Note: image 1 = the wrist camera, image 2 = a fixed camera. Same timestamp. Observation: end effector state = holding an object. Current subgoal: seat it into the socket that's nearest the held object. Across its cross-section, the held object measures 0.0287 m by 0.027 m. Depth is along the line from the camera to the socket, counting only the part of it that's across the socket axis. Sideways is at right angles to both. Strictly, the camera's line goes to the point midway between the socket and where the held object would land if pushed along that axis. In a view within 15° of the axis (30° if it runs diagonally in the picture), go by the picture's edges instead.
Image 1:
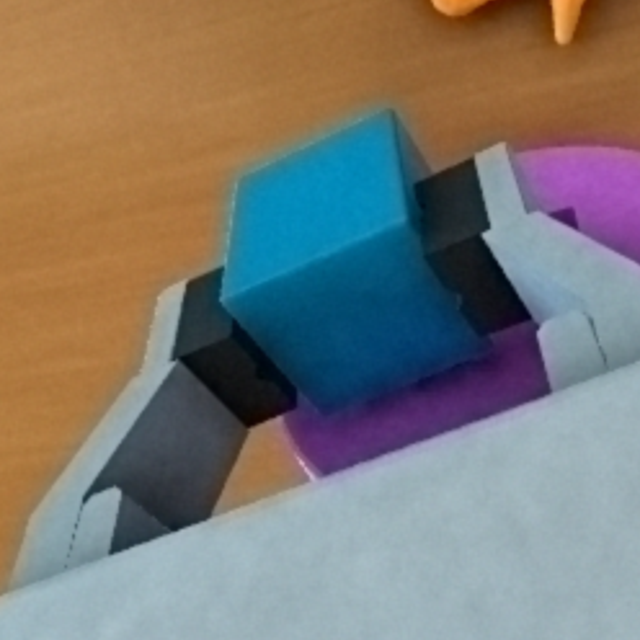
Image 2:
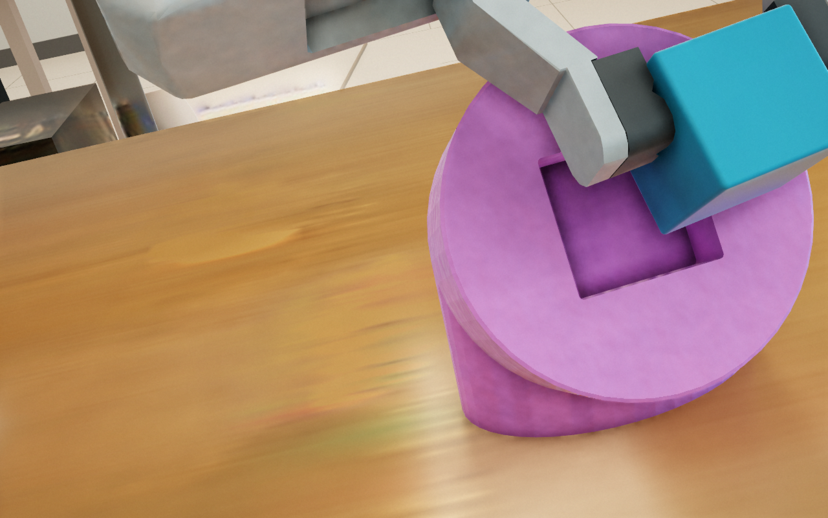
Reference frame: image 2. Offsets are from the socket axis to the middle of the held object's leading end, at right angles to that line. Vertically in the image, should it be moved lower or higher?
Lower
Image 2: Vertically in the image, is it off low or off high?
High
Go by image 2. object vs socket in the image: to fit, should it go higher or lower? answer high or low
low
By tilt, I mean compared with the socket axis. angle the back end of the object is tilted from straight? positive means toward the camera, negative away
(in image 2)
-5°
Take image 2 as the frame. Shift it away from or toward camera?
Toward
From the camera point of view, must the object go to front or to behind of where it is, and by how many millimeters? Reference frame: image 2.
To front, 15.0 mm
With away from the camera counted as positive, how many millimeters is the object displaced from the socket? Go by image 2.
15.0 mm
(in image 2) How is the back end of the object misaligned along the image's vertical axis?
Tilted up
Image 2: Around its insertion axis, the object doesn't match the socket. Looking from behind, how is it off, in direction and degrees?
Counter-clockwise by 6°
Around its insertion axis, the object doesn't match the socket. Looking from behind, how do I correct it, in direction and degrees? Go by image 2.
Clockwise by 6°
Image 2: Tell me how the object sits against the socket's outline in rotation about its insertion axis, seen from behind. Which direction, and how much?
Counterclockwise, 6 degrees
